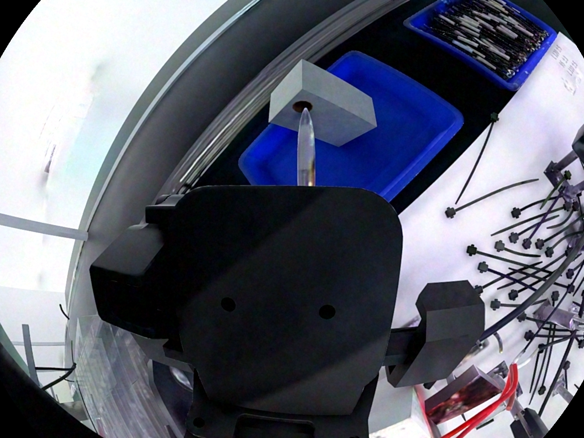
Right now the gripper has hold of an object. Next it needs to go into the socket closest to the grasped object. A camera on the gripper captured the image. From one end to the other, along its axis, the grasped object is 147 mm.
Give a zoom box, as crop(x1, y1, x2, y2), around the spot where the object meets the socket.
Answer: crop(250, 70, 350, 170)
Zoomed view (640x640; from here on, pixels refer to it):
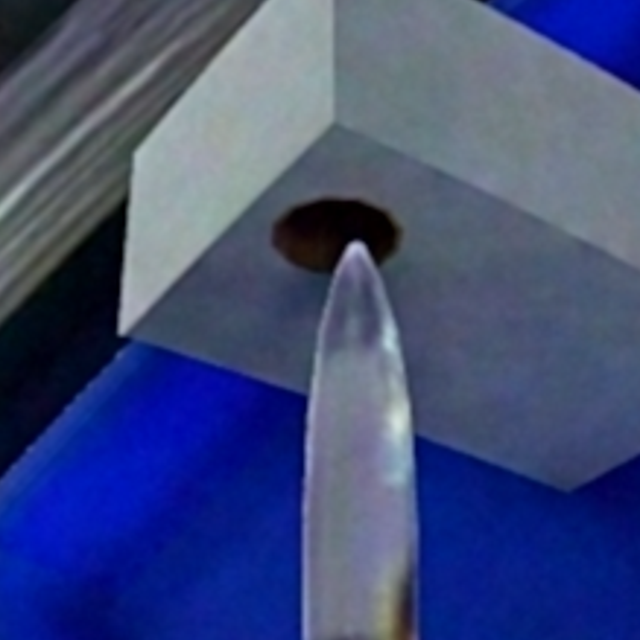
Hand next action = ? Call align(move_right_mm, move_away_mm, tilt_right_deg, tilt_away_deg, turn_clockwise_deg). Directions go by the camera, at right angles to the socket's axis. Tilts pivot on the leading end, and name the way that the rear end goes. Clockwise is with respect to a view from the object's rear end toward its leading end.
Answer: align(-2.7, 1.8, 0, -3, 0)
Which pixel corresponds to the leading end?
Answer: (356, 246)
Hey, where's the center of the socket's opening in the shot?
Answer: (336, 236)
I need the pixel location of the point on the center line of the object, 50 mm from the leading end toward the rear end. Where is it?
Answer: (360, 575)
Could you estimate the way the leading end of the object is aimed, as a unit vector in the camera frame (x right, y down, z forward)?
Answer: [0.01, -0.99, 0.12]
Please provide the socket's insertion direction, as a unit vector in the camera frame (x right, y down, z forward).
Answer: [0.02, -0.98, 0.18]
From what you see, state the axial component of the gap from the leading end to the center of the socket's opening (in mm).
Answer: 3 mm
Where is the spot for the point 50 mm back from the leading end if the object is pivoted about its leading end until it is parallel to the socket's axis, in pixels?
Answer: (358, 566)
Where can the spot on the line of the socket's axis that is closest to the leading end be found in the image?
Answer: (336, 254)
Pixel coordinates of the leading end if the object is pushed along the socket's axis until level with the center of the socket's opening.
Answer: (356, 228)
